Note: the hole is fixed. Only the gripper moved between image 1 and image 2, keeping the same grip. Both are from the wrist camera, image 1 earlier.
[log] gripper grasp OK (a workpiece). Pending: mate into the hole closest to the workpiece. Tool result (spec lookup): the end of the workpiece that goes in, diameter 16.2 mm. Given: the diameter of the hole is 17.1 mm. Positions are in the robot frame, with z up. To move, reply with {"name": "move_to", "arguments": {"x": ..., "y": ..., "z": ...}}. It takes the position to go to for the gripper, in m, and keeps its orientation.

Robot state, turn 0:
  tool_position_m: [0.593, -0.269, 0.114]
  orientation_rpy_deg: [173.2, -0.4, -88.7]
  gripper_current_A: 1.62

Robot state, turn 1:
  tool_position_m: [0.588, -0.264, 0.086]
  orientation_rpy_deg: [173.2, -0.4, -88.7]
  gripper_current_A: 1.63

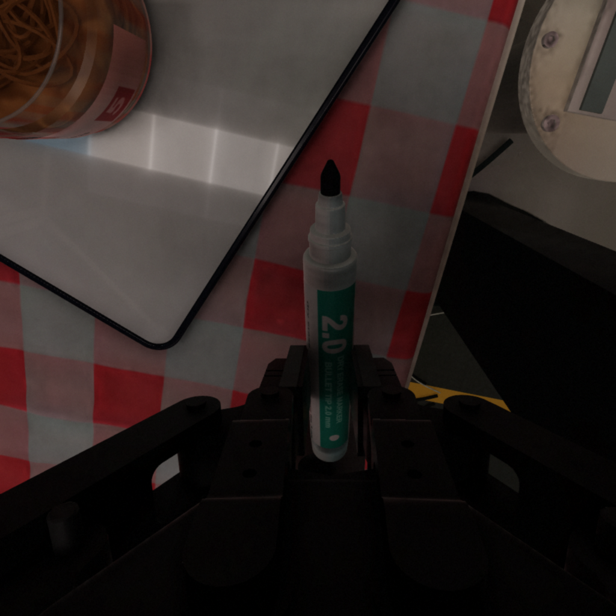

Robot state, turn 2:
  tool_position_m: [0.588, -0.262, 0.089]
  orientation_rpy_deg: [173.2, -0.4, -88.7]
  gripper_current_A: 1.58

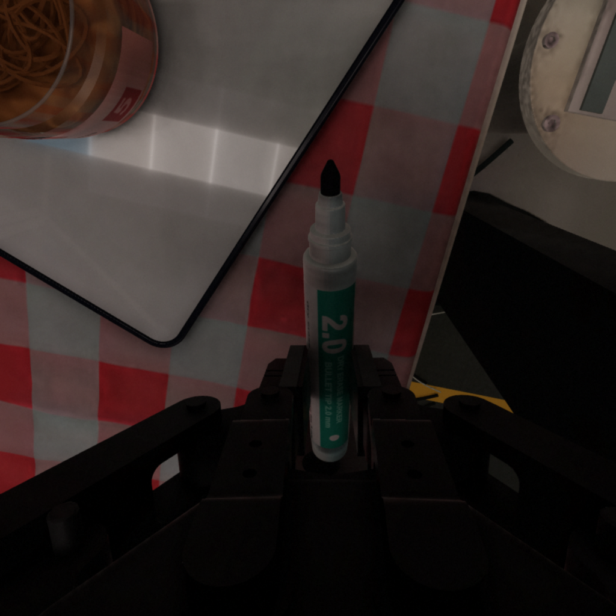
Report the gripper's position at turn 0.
[0.593, -0.269, 0.114]
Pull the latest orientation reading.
[173.2, -0.4, -88.7]
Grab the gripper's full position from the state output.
[0.588, -0.262, 0.089]
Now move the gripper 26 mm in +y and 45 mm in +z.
{"name": "move_to", "arguments": {"x": 0.588, "y": -0.236, "z": 0.134}}
